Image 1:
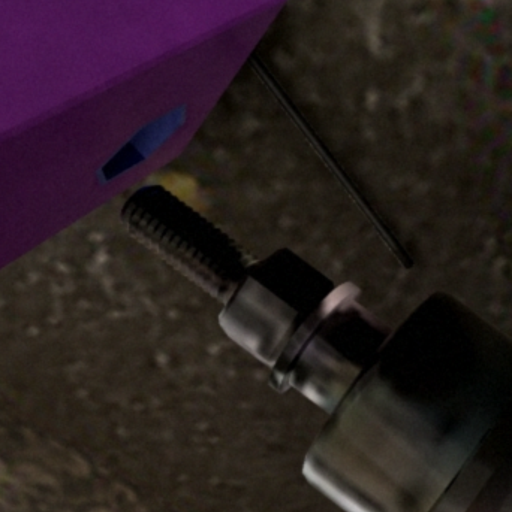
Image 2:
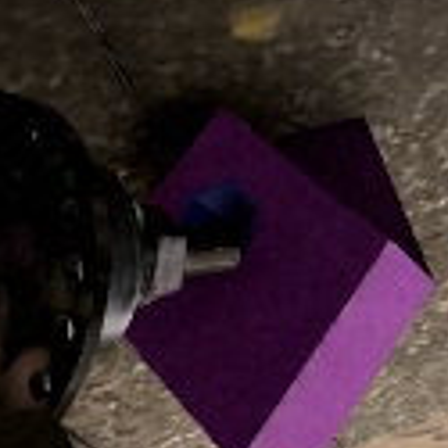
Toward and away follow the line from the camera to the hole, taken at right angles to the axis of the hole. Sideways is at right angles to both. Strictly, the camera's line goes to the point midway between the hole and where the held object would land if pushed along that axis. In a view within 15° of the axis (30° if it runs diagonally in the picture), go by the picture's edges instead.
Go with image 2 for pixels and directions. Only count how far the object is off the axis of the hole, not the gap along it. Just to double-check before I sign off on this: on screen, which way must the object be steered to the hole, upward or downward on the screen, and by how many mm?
Upward, 6 mm
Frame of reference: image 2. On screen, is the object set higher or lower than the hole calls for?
lower
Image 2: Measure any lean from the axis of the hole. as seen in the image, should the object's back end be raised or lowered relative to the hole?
it should be raised.
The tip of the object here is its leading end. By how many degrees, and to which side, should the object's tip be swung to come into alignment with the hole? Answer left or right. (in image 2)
11 degrees, left
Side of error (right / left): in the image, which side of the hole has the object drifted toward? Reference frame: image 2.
Right
